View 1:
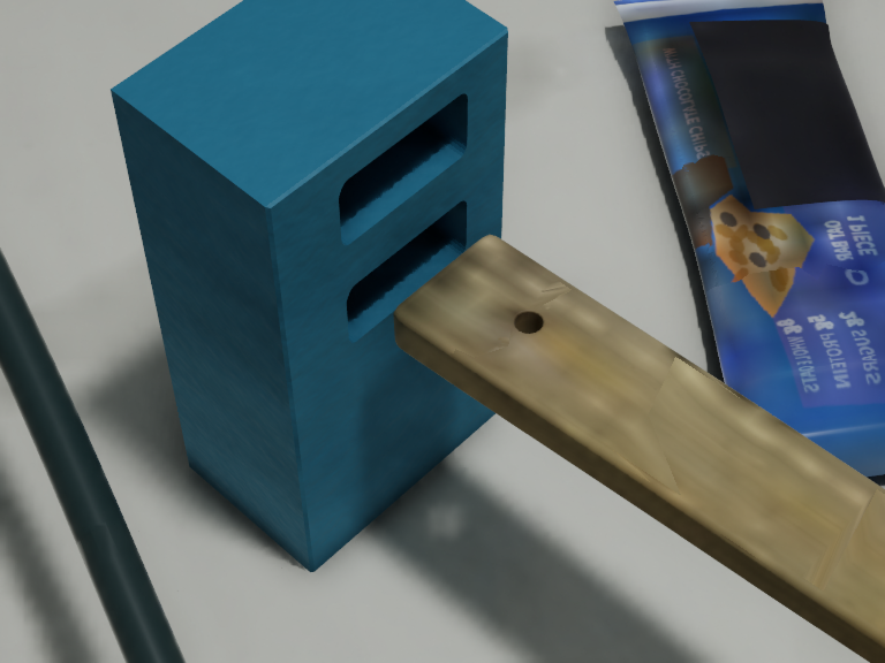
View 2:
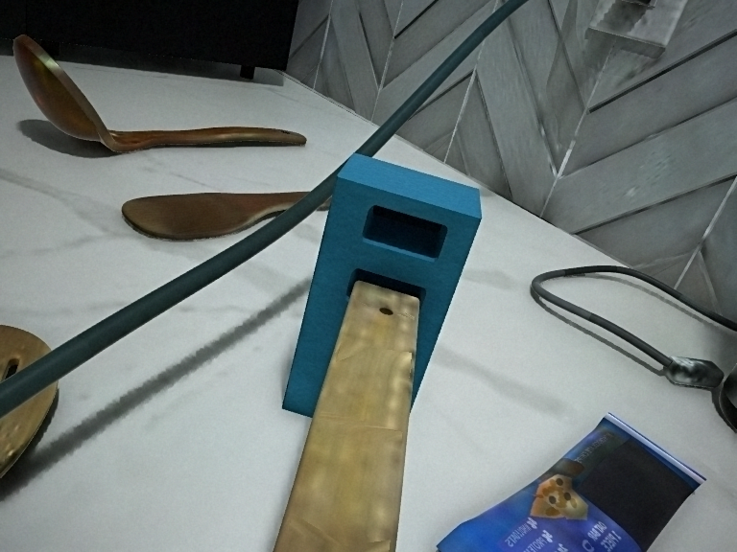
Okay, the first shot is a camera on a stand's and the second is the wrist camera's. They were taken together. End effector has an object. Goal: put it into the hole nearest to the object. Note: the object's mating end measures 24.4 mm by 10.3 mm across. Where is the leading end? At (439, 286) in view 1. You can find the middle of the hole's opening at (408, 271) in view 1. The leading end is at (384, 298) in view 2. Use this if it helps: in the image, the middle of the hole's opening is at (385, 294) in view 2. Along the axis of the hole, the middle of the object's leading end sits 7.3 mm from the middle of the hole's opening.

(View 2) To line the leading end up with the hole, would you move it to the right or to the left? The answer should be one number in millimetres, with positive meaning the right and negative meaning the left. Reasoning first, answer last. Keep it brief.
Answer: Leading end at (384, 298), hole at (385, 294)
Gap along the axis ≈ 7.3 mm
Pushed straight in, it lands at (387, 290)
Its miss has a component of 0.6 px to the right
Scale that way ≈ 2.66 px/mm
Offset = 0.6 / 2.66 = 0.2 mm
So: -0.2
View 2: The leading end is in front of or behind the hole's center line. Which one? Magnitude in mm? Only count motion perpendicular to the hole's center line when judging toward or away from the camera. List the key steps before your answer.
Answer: View 2: leading end at (384, 298), hole at (385, 294)
View 1: leading end at (439, 286), hole at (408, 271)
Let g be the gap along the axis, d the offset away from view 2's camera, and s the offset to the right in view 2
s ≈ 0.2 mm
In view 2 it looks 1.4 mm out along the axis: 0.46 g + 0.89 d = 1.4
In view 1 it looks 5.7 mm out along the axis: 0.89 g + 0.4 d + 0.21 s = 5.7
Solving: g = 7.4 mm, d = -2.2 mm
So: 2.2 mm in front
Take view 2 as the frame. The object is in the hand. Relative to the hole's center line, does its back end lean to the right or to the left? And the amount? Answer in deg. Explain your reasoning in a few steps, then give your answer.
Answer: Leading end at (384, 298)
50 mm back along its center line: (368, 374)
If it were straight, that would be at (364, 377)
The difference has a component of 2.8 px to the right
At about 3.49 px/mm, that's 2.8 / 3.49 = 0.8 mm
Its back end leans asin(0.8 / 50) = 1° that way, so its leading end points to the left
So: 1° right
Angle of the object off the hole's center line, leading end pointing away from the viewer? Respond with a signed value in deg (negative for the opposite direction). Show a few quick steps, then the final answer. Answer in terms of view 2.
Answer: Leading end at (384, 298)
50 mm back along its center line: (368, 374)
If it were straight, that would be at (364, 377)
The difference has a component of 4.1 px toward the viewer
At about 2.88 px/mm, that's 4.1 / 2.88 = 1.4 mm
Its back end leans asin(1.4 / 50) = 2° that way, so its leading end points away from the viewer
So: 2
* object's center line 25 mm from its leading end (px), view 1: (552, 364)
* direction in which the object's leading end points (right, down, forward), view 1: [-0.73, -0.52, 0.44]
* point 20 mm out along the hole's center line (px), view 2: (378, 320)
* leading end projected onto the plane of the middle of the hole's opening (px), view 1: (408, 262)
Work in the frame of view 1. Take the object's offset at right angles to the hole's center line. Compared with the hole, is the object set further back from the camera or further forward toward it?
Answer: Further forward
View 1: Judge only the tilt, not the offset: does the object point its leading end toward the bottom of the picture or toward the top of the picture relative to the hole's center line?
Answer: down
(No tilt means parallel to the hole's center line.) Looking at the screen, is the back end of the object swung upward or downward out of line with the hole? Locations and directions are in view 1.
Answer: upward
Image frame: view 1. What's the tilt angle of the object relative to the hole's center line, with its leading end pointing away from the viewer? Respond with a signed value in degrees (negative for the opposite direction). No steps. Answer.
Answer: 1
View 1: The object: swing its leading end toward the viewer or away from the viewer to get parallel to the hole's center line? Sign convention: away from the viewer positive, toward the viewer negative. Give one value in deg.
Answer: -1
